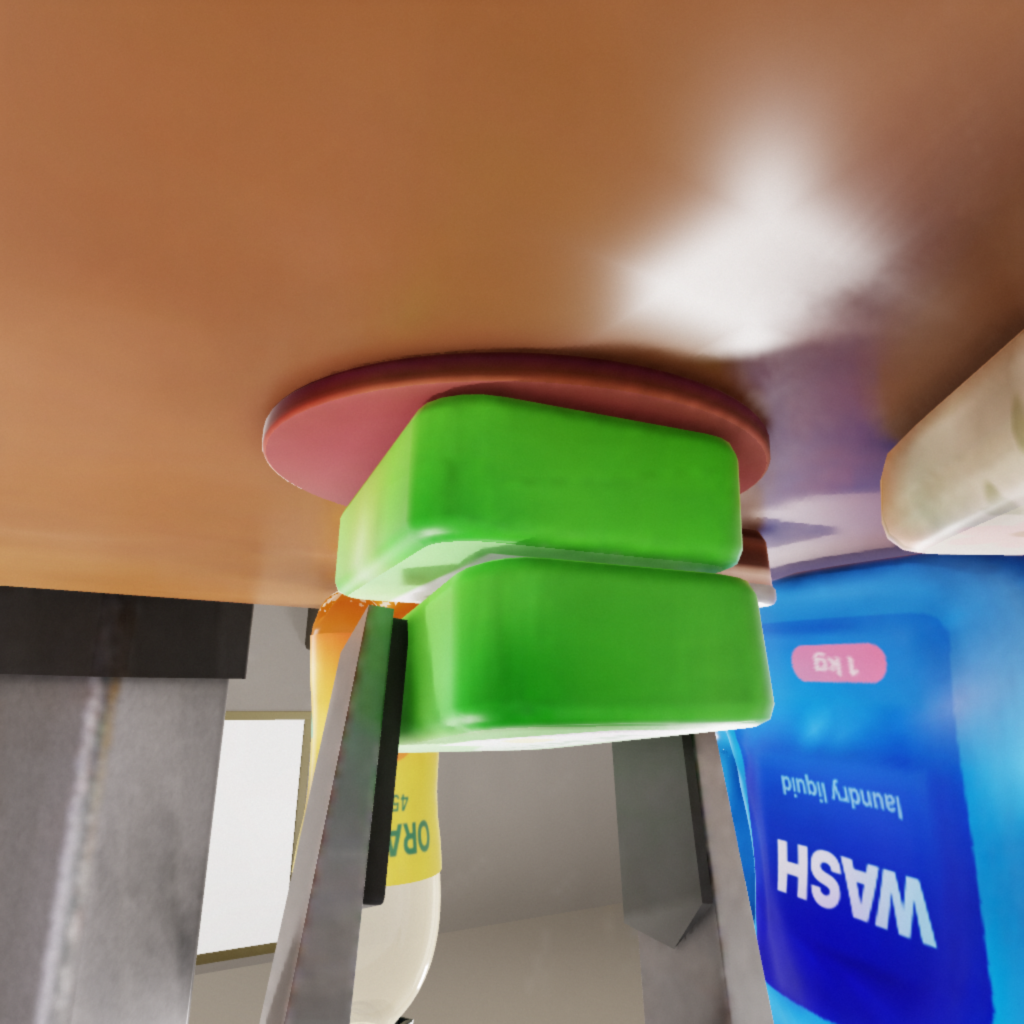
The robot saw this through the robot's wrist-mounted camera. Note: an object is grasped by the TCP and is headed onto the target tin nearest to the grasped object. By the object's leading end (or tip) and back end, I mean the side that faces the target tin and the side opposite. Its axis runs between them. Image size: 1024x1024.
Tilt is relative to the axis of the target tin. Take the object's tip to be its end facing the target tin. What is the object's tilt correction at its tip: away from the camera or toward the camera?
The tip needs 7° toward the camera.
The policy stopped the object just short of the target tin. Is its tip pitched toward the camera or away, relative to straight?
Its tip is pitched away from the camera.
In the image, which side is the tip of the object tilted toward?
Left
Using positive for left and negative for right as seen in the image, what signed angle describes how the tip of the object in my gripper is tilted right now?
3°
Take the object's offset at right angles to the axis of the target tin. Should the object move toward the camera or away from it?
toward
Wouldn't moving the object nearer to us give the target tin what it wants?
Yes
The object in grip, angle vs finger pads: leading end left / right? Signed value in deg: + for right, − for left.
-7
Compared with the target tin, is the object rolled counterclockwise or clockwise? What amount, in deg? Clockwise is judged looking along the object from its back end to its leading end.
1° clockwise
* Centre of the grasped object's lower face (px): (519, 623)
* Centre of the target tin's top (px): (501, 586)
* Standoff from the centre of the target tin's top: 0.7 cm
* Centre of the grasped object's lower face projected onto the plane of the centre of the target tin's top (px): (519, 589)
